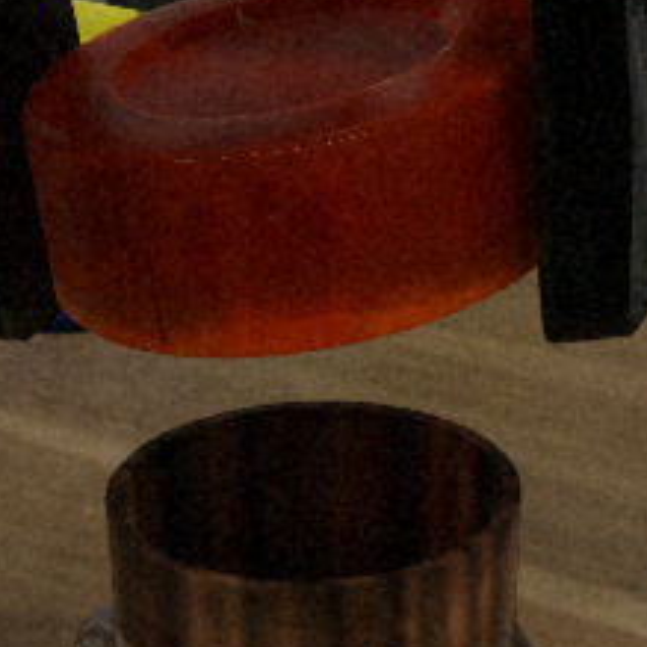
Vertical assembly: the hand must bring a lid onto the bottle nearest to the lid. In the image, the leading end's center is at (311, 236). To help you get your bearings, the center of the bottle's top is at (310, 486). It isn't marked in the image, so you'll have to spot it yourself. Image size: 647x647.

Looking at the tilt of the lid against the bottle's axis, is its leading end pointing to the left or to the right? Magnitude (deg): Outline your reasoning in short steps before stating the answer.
Leading end at (311, 236)
10 mm back along its center line: (294, 123)
If it were straight, that would be at (309, 119)
The difference has a component of 15.6 px to the left
At about 12.31 px/mm, that's 15.6 / 12.31 = 1.3 mm
Its back end leans asin(1.3 / 10) = 7° that way, so its leading end points to the right
=> Right, 7°
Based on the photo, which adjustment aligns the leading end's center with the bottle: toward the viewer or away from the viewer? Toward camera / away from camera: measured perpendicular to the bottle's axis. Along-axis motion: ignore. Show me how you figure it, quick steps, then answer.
Leading end at (311, 236), bottle at (310, 486)
Gap along the axis ≈ 22.8 mm
Pushed straight on, it lands at (316, 478)
Its miss has a component of 8.6 px away from the viewer
Scale that way ≈ 5.05 px/mm
Offset = 8.6 / 5.05 = 1.7 mm
=> Toward
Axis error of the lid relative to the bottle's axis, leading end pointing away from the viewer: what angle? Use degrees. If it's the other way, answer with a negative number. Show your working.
If it were straight, the lid would be seen about 70° from end-on
It's seen about 67° from end-on
Its back end leans 70 - 67 = 3° toward the viewer, so its leading end points away from the viewer
=> 3
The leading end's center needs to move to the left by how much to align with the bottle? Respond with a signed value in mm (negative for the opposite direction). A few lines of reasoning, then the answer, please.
Leading end at (311, 236), bottle at (310, 486)
Gap along the axis ≈ 22.8 mm
Pushed straight on, it lands at (316, 478)
Its miss has a component of 5.6 px to the right
Scale that way ≈ 11.18 px/mm
Offset = 5.6 / 11.18 = 0.5 mm
=> 0.5
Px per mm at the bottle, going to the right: 11.2
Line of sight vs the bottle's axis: 63°
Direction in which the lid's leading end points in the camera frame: [0.21, 0.81, 0.55]
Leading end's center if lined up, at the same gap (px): (306, 243)
